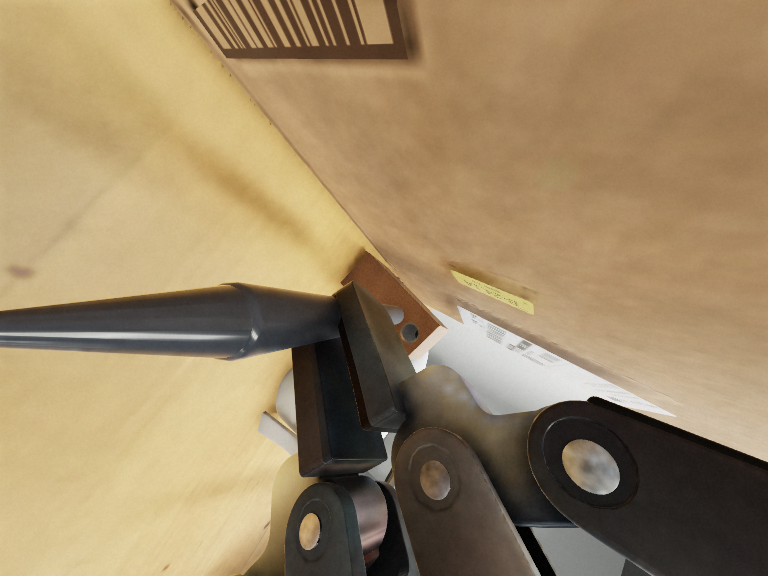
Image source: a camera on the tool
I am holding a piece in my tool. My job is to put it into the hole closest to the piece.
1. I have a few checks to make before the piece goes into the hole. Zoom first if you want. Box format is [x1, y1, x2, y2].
[350, 260, 450, 360]
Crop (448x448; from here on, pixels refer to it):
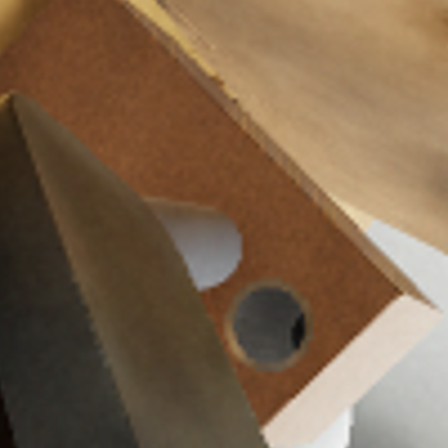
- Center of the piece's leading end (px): (203, 246)
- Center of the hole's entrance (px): (268, 325)
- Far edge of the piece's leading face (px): (165, 235)
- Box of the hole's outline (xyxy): [233, 287, 305, 363]
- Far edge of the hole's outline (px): (234, 314)
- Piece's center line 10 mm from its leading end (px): (188, 246)
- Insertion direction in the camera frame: [0.38, 0.23, 0.90]
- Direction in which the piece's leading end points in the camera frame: [0.23, 0.10, 0.97]
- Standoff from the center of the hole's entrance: 33 mm
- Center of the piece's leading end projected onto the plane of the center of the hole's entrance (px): (272, 272)
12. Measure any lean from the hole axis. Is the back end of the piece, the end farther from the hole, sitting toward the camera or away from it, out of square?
Toward the camera
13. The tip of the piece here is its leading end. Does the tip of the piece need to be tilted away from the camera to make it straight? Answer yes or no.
no
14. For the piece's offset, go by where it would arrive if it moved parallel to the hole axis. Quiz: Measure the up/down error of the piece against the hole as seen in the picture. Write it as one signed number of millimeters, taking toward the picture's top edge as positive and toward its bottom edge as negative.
+8 mm
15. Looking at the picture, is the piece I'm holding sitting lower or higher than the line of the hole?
higher
